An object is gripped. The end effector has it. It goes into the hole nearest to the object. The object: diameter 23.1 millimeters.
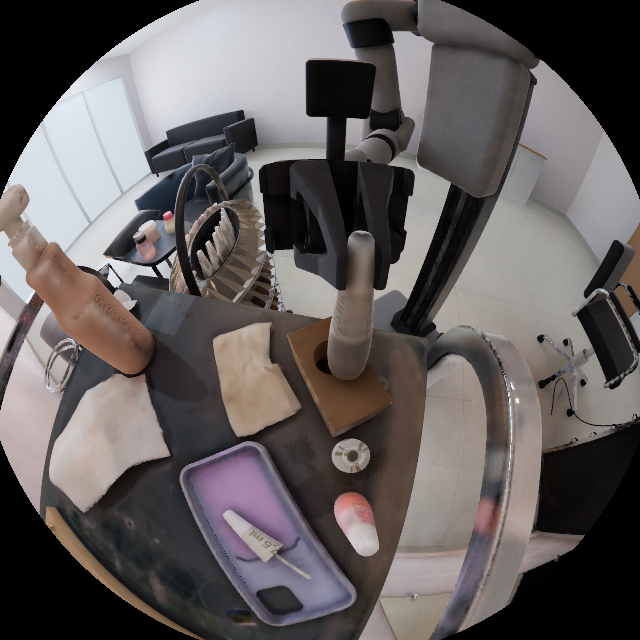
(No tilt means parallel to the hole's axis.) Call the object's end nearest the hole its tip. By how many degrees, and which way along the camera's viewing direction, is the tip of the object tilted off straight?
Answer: 6.5° toward the camera
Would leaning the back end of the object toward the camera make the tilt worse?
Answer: No
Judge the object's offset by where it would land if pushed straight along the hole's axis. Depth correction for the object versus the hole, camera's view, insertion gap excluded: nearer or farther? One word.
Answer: farther
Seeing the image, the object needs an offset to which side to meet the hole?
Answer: The left
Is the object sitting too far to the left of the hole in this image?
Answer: No
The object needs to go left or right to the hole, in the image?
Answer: Left
